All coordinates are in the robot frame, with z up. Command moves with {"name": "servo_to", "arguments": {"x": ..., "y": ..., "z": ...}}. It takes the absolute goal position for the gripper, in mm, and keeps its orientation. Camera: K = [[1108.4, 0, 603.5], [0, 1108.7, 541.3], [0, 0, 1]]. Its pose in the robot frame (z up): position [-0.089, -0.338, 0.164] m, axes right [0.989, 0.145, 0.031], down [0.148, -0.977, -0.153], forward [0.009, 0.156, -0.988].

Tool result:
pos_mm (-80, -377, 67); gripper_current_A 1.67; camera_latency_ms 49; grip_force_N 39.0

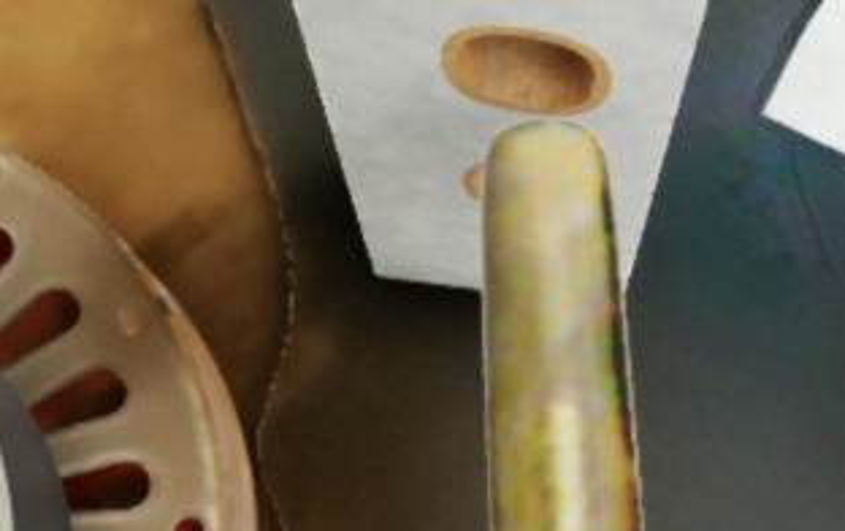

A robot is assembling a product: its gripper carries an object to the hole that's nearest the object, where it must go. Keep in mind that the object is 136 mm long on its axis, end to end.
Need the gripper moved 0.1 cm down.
{"name": "servo_to", "arguments": {"x": -80, "y": -377, "z": 66}}
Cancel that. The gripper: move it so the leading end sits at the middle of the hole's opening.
{"name": "servo_to", "arguments": {"x": -83, "y": -368, "z": 63}}
